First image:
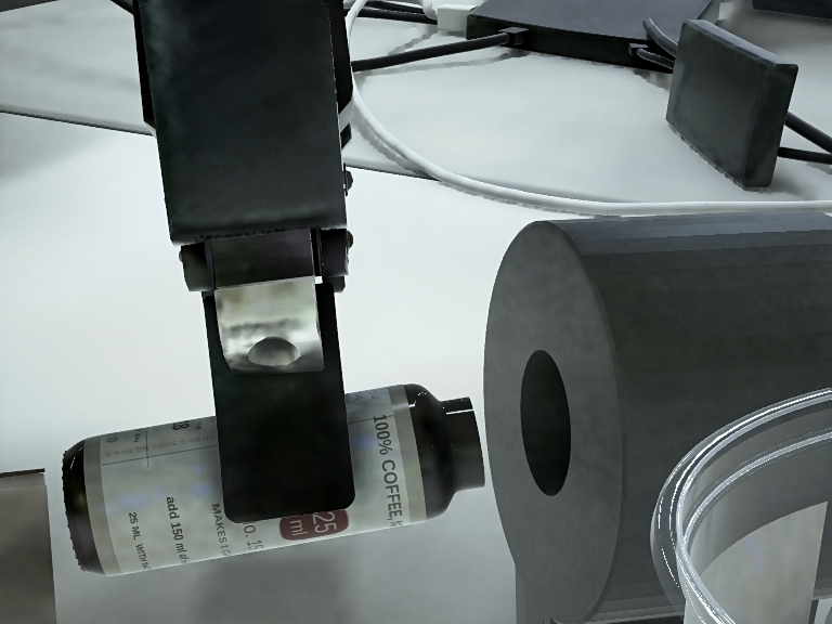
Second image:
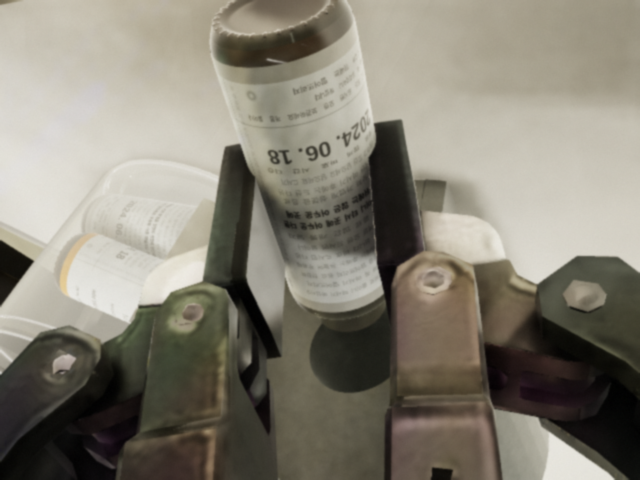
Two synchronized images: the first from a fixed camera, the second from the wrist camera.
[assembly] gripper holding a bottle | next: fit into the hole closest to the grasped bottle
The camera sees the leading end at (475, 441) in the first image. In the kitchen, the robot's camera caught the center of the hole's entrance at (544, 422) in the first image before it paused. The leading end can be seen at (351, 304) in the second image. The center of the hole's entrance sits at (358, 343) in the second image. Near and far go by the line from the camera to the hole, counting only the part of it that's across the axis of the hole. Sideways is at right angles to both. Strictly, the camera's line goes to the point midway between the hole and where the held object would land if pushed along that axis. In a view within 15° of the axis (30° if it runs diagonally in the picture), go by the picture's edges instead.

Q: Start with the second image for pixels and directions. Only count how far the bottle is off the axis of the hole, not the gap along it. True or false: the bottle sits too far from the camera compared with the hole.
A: True

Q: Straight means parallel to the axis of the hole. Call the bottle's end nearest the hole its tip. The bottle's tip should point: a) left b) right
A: b

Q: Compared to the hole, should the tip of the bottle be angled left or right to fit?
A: Right.

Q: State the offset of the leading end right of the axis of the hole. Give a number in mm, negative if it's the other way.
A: 3

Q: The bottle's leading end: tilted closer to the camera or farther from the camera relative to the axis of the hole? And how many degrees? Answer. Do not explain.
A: 0°

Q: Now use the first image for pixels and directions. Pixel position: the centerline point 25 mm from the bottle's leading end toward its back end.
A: (334, 466)

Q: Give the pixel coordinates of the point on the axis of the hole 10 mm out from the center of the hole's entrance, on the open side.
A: (490, 427)

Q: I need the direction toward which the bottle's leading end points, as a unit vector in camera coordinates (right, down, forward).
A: [0.98, -0.16, 0.07]

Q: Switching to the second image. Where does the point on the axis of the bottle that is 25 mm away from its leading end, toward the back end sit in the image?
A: (329, 221)

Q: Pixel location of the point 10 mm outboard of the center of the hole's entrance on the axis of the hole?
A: (343, 320)

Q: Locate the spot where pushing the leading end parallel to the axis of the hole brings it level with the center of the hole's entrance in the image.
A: (369, 332)

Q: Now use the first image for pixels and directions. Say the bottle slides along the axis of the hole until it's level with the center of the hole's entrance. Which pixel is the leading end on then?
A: (540, 436)

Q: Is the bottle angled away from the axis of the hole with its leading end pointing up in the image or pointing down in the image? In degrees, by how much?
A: 5° up
